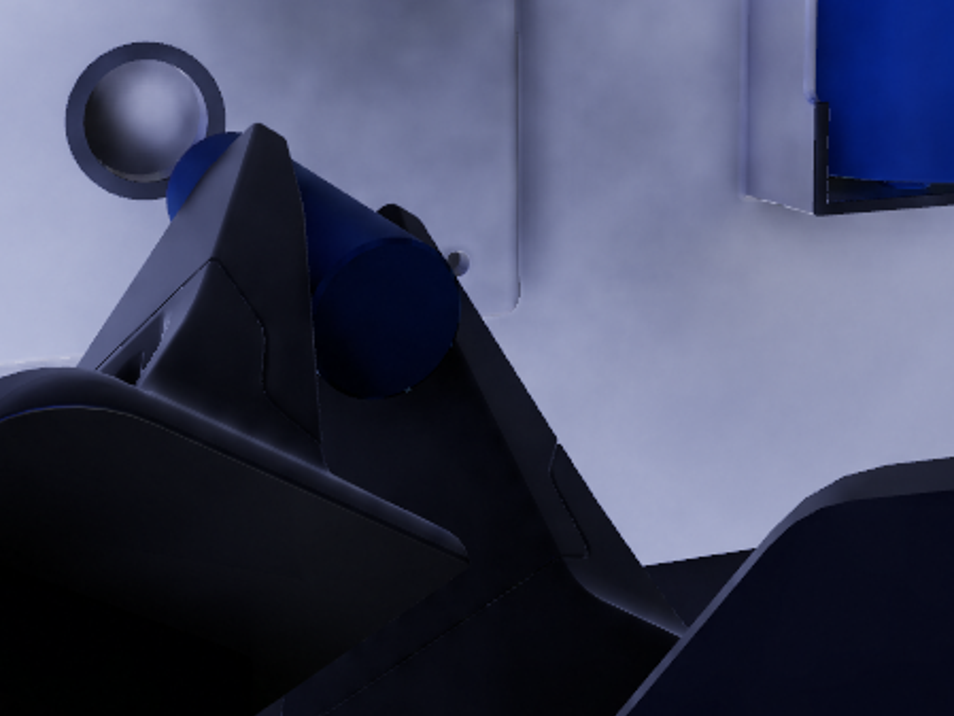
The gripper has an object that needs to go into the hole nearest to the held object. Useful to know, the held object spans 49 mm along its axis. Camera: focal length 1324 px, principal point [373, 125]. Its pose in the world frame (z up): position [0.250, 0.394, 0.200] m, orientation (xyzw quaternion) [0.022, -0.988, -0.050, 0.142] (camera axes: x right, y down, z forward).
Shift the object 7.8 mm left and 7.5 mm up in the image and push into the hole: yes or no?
No. Swing the object's rear end 8° left and 6° up in the image, pivoting on its leading end. Then make that move, and slide it straight in.
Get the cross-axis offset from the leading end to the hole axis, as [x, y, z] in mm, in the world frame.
[8.3, -7.0, 0.0]
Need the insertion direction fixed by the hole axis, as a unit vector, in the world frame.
[0.00, 0.00, -1.00]
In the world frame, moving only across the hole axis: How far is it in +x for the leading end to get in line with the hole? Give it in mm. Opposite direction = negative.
8.3
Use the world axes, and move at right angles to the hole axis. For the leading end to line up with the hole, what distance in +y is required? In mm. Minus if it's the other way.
-7.0
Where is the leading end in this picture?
[226, 192]
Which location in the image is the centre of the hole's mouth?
[146, 121]
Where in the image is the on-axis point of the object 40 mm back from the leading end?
[349, 290]
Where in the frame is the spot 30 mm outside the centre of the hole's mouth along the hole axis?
[176, 147]
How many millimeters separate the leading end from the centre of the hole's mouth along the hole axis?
Unclear when looking along the axis: roughly 11 to 31 mm. A look from the side would help.
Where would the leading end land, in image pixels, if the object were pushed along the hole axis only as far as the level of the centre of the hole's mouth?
[203, 172]
